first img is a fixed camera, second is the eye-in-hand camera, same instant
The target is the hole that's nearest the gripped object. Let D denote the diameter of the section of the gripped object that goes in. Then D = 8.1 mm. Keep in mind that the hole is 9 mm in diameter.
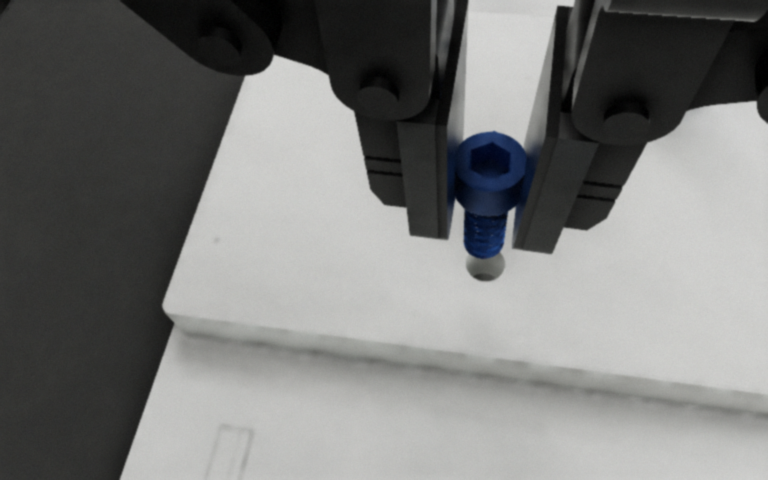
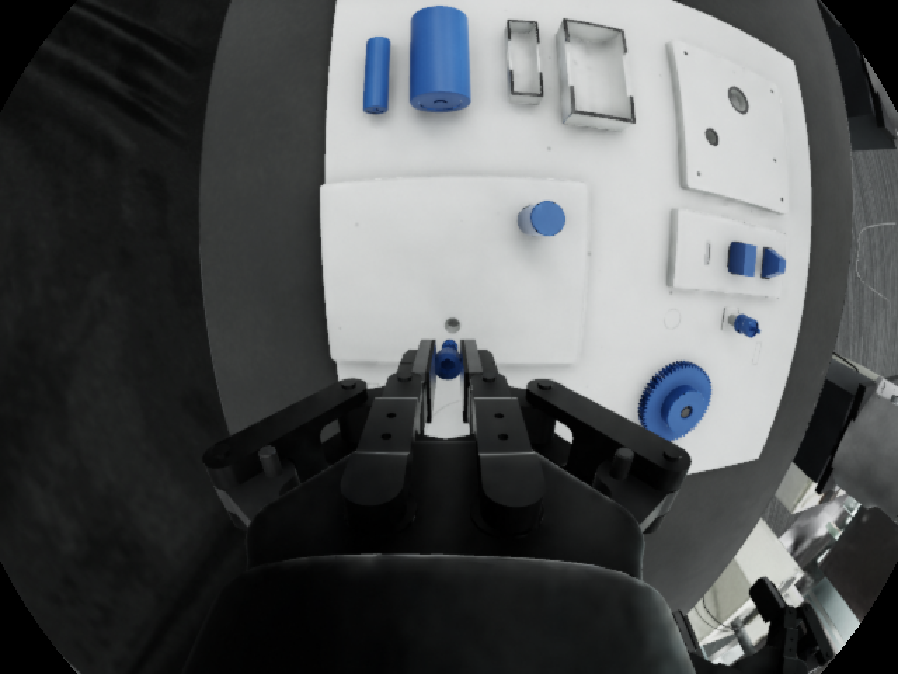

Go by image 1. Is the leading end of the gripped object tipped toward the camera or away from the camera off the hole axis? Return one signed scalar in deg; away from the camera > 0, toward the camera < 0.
-1
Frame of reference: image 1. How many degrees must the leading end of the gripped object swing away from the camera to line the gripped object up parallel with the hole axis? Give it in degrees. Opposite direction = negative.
1
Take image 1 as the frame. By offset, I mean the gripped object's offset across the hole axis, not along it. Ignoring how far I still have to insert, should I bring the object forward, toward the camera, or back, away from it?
I should bring it back.
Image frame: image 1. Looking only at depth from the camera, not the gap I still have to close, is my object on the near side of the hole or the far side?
It's on the near side.
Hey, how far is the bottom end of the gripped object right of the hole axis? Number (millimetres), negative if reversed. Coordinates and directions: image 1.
-0.7
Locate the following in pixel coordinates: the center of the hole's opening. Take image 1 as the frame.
(485, 263)
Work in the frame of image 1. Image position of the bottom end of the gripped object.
(483, 242)
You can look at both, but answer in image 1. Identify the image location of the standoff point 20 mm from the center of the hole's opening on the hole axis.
(488, 219)
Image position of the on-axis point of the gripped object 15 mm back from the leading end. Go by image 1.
(486, 202)
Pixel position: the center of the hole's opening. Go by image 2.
(452, 325)
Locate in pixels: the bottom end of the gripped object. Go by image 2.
(450, 346)
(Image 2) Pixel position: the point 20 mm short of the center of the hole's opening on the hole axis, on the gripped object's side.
(450, 336)
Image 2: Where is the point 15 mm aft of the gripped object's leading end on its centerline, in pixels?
(448, 356)
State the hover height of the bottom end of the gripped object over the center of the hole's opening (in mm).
20.2 mm
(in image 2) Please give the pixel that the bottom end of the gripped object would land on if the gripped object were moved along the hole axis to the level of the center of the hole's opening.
(451, 335)
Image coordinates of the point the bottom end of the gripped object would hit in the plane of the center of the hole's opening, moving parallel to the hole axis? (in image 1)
(481, 285)
